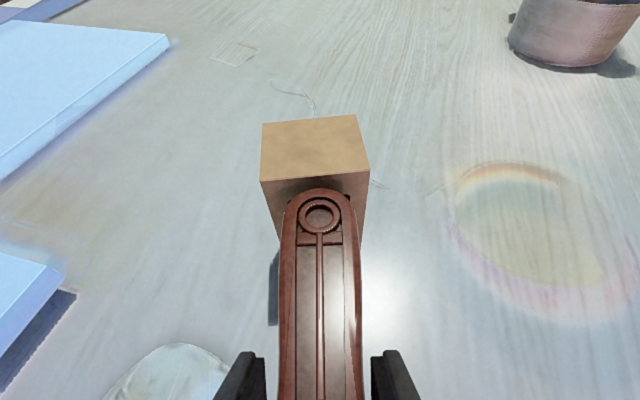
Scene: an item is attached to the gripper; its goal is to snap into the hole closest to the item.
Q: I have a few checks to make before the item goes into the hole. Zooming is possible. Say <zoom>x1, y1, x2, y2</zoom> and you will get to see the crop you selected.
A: <zoom>100, 40, 460, 400</zoom>
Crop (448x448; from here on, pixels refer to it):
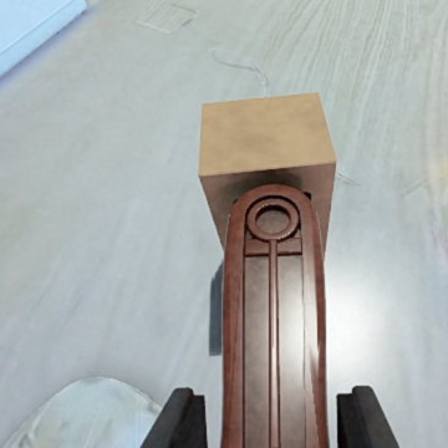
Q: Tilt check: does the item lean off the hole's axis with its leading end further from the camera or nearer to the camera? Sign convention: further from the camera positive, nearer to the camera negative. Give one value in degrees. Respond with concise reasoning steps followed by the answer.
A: Leading end at [273, 191]
50 mm back along its center line: [274, 345]
If it were straight, that would be at [290, 345]
The difference has a component of 1.1 px nearer to the camera
At about 1.15 px/mm, that's 1.1 / 1.15 = 1.0 mm
Its tail end leans asin(1.0 / 50) = 1° that way, so its leading end points further from the camera
So: +1
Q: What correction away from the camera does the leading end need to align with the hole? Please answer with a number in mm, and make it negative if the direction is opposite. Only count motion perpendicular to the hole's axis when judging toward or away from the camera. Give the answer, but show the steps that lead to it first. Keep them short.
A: Leading end at [273, 191], hole at [272, 205]
Gap along the axis ≈ 4.6 mm
Pushed straight in, it lands at [272, 181]
Its miss has a component of 23.4 px nearer to the camera
Scale that way ≈ 1.73 px/mm
Offset = 23.4 / 1.73 = 13.5 mm
So: +13.5
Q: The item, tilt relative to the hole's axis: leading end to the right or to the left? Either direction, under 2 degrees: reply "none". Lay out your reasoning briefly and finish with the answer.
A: Leading end at [273, 191]
50 mm back along its center line: [274, 345]
If it were straight, that would be at [290, 345]
The difference has a component of 16.3 px to the left
At about 3.98 px/mm, that's 16.3 / 3.98 = 4.1 mm
Its tail end leans asin(4.1 / 50) = 5° that way, so its leading end points to the right
So: right
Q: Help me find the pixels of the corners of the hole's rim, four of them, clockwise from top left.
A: [231, 199], [311, 191], [310, 210], [236, 218]
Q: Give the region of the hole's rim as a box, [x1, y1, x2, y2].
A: [231, 191, 311, 218]
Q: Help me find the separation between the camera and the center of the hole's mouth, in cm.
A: 13.5 cm
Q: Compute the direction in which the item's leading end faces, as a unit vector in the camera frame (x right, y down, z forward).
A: [-0.01, -0.78, 0.62]
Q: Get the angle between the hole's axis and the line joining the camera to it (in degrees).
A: 53 degrees
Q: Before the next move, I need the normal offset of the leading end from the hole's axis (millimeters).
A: 13.5 mm
